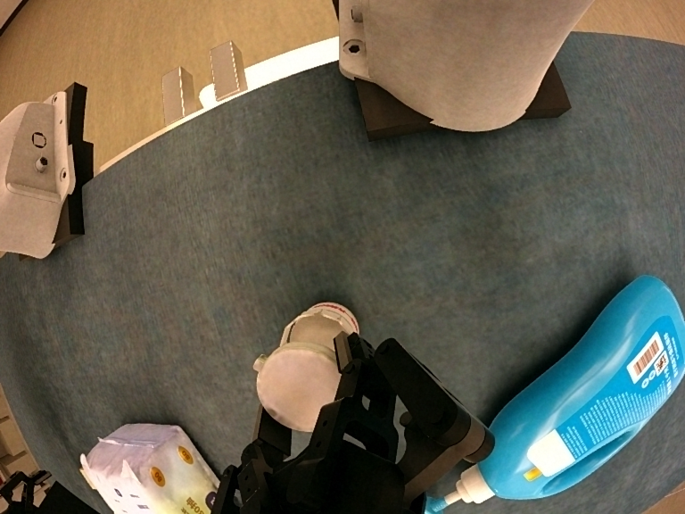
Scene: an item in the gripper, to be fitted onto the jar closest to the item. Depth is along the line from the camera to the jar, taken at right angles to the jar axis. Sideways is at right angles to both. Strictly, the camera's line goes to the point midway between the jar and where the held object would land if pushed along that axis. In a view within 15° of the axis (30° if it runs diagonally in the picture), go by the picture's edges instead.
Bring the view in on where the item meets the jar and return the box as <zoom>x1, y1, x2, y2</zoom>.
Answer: <zoom>230, 280, 400, 450</zoom>
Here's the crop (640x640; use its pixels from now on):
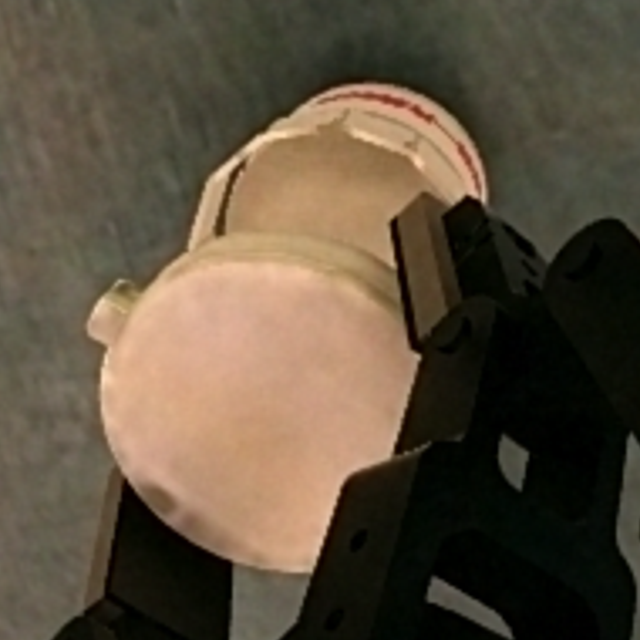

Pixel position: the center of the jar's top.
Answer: (329, 265)

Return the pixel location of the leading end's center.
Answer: (290, 387)

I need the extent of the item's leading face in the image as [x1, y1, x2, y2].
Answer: [127, 227, 462, 529]

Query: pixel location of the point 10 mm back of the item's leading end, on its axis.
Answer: (276, 415)

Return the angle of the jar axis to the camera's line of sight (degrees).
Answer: 24°

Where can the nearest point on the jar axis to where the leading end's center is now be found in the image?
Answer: (292, 327)

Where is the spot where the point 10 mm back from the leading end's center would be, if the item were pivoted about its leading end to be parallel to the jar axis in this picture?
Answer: (274, 416)

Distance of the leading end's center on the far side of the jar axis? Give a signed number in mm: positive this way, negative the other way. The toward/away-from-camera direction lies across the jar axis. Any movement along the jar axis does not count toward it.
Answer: 9.4

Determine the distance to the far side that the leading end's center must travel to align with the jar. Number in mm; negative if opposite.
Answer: -9.4
